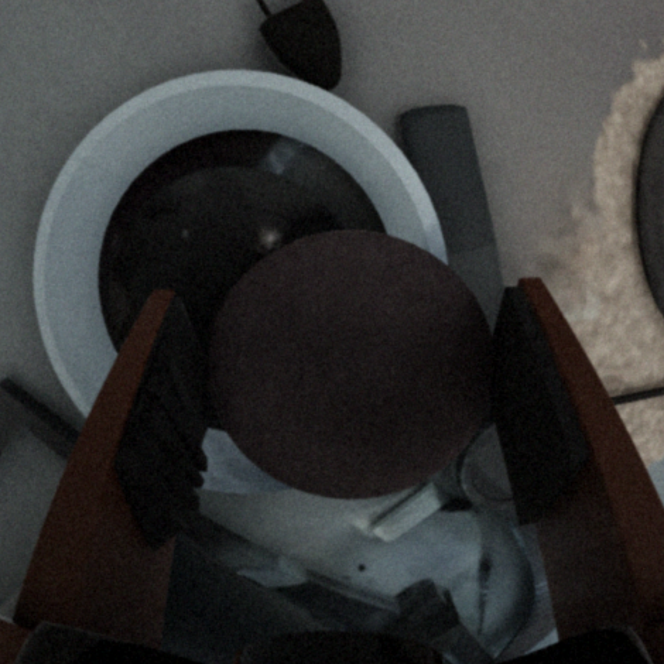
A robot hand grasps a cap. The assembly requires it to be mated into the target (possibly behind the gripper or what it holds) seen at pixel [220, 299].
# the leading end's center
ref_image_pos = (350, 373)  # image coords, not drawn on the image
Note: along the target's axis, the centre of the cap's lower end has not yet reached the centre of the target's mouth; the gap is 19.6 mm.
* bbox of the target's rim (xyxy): [45, 85, 433, 482]
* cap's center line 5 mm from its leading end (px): (350, 382)
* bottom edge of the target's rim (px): (239, 482)
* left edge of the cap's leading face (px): (213, 371)
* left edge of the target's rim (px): (45, 300)
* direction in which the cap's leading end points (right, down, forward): [-0.03, -0.17, 0.99]
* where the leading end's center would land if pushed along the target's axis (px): (345, 345)
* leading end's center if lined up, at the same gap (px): (199, 317)
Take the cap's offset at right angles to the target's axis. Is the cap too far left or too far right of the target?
right
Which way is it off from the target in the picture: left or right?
Right
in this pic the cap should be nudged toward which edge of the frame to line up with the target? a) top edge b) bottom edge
a
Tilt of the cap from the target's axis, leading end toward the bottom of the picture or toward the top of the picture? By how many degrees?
0°
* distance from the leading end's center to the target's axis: 0.0326 m
